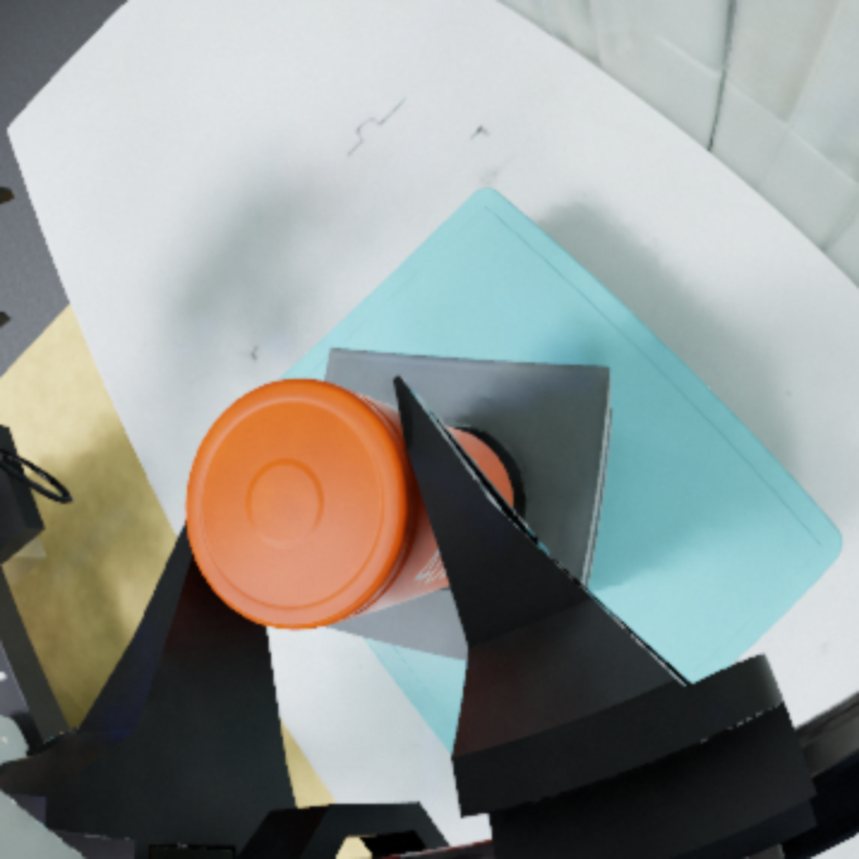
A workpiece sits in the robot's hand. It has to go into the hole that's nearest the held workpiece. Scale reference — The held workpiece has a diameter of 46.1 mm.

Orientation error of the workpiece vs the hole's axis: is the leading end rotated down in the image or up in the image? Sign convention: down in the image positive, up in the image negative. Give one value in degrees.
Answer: 1
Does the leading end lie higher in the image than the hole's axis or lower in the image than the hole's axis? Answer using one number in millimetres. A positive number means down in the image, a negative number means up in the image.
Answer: 0.0
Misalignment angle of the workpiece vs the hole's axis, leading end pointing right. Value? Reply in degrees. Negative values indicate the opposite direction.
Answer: 4
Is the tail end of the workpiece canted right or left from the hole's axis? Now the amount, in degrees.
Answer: 4° left
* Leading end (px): (434, 506)
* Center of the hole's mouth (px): (439, 506)
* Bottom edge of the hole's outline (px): (441, 590)
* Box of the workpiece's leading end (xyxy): [361, 428, 513, 585]
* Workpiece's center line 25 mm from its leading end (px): (401, 507)
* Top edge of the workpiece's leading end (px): (431, 428)
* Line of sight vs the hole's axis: 15°
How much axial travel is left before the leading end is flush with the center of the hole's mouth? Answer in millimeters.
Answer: Unclear from nearly end-on: probably 0 to 12 mm. A look from the side would settle it.
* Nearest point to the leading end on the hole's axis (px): (433, 506)
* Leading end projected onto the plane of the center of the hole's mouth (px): (440, 506)
